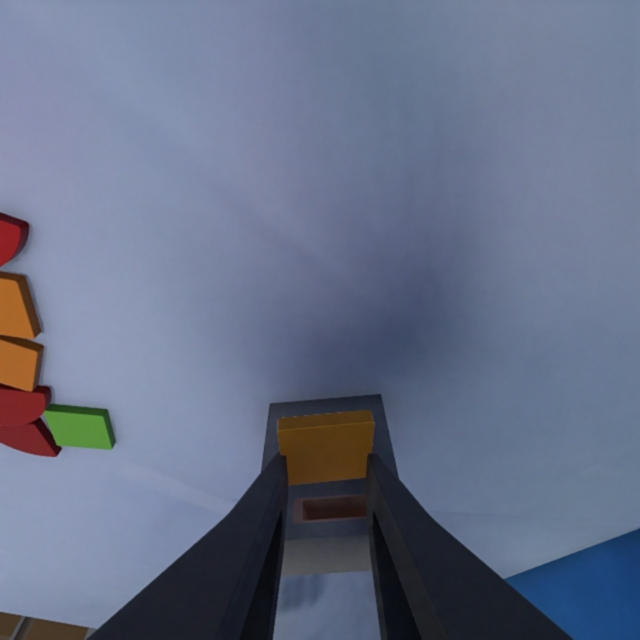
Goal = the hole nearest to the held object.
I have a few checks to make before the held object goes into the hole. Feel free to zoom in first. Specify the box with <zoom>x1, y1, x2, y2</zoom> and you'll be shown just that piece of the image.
<zoom>250, 400, 420, 570</zoom>
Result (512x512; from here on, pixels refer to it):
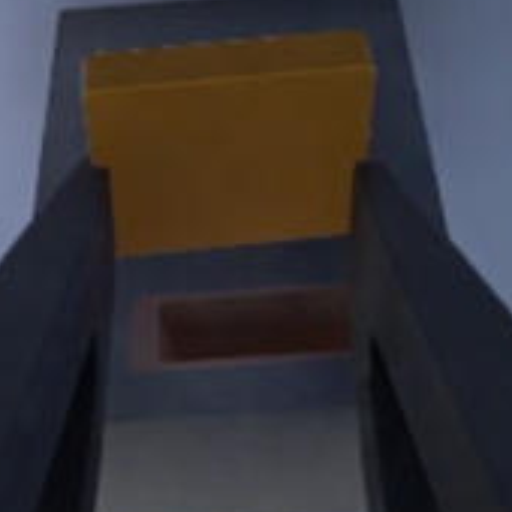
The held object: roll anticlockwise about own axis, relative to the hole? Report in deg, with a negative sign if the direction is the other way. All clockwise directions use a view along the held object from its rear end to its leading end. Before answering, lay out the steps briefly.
Across its leading end, its midline runs from (105, 238) to (355, 212)
Matched to the hole, that would run from (105, 229) to (356, 221)
So it's rolled about 4° anticlockwise
Final answer: 4
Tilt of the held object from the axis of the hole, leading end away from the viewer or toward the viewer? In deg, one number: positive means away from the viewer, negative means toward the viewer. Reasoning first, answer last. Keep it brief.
Leading end at (231, 225)
20 mm back along its center line: (228, 102)
If it were straight, that would be at (211, 104)
The difference has a component of 0.4 px away from the viewer
At about 9.11 px/mm, that's 0.4 / 9.11 = 0.0 mm
Its rear end leans asin(0.0 / 20) = 0° that way
Final answer: 0
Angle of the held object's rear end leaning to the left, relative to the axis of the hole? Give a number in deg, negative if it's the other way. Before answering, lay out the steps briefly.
Leading end at (231, 225)
20 mm back along its center line: (228, 102)
If it were straight, that would be at (211, 104)
The difference has a component of 17.7 px to the right
At about 10.83 px/mm, that's 17.7 / 10.83 = 1.6 mm
Its rear end leans asin(1.6 / 20) = 5° that way, so its leading end points to the left
Final answer: -5
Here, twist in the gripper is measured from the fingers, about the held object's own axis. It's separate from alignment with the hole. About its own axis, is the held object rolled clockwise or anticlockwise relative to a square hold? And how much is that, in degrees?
anticlockwise, 6 deg
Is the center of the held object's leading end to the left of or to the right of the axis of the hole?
left
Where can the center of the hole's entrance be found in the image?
(280, 323)
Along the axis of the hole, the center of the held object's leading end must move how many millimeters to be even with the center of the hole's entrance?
21.3 mm
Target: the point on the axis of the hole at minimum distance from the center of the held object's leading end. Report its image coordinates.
(266, 219)
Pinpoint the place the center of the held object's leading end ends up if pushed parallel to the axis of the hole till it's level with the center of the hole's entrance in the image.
(248, 328)
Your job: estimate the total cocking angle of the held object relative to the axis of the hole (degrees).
5 deg
